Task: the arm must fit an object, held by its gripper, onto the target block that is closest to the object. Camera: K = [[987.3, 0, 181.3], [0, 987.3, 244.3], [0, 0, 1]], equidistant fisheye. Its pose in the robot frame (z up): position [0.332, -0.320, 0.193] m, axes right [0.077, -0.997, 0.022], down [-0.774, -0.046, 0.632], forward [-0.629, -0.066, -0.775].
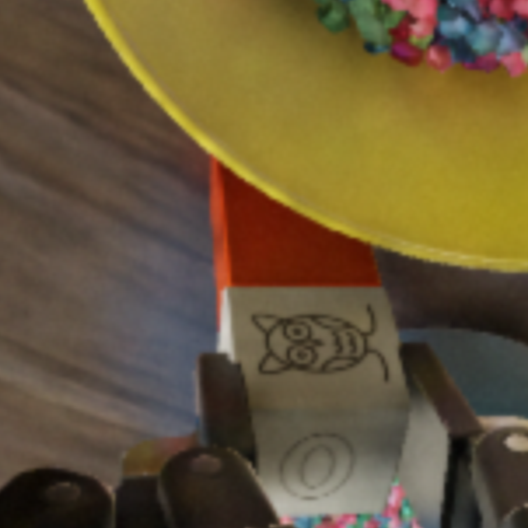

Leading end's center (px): (296, 343)
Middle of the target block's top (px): (300, 342)
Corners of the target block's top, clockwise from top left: (227, 287), (383, 284), (364, 390), (222, 394)
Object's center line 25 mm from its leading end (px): (313, 446)
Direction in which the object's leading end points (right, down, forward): [-0.04, -0.63, 0.77]
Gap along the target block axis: 2 mm
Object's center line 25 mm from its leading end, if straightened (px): (311, 445)
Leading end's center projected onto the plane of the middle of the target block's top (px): (295, 336)

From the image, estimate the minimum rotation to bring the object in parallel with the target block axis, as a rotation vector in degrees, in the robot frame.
[-1, 0, 0]

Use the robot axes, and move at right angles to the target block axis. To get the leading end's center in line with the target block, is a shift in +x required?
No

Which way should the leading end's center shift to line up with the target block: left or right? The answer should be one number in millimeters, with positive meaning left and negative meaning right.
-1

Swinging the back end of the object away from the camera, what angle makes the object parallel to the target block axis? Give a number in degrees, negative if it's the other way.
0

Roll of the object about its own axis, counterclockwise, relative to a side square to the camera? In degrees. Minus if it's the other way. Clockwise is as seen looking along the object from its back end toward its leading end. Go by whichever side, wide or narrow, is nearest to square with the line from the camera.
-13

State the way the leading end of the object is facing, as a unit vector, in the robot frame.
[0.00, 0.01, -1.00]
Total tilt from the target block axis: 1°
